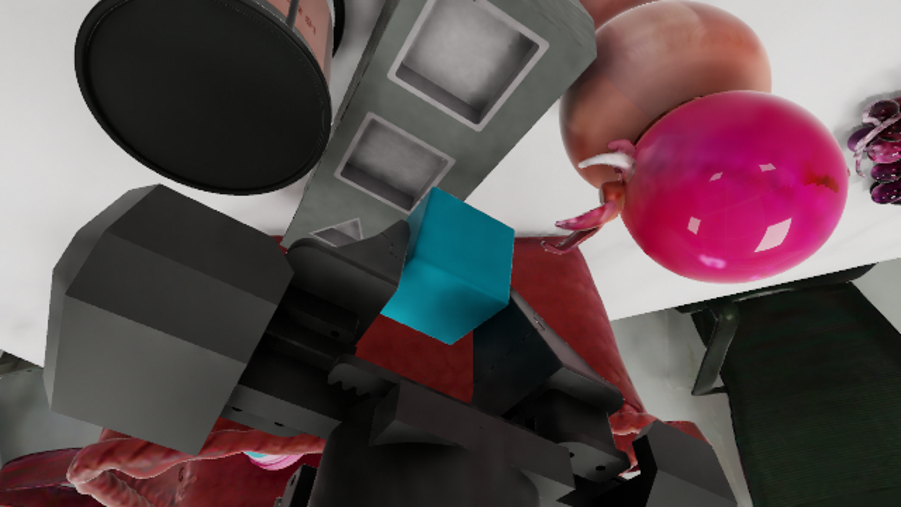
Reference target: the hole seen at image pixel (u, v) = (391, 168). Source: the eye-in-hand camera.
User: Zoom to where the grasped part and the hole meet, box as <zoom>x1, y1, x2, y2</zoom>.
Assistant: <zoom>270, 0, 730, 460</zoom>
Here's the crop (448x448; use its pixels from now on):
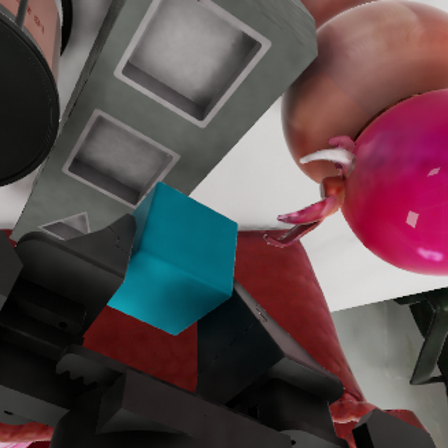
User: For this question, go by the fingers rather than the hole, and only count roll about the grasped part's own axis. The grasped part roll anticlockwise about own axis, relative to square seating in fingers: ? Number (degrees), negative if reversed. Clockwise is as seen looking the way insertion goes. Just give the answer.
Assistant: -0.5
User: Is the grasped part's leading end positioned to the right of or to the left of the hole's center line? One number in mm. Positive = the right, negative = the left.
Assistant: 36.2
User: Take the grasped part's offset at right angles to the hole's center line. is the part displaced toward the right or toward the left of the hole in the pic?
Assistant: toward the right
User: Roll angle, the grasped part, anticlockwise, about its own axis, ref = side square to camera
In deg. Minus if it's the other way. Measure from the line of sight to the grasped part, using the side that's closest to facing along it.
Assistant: -21.2
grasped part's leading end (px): [175, 227]
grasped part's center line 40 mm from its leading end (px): [156, 297]
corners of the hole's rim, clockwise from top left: [99, 111], [174, 157], [134, 207], [67, 170]
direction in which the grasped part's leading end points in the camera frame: [0.18, -0.73, 0.66]
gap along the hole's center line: 38.1 mm
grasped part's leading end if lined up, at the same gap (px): [96, 213]
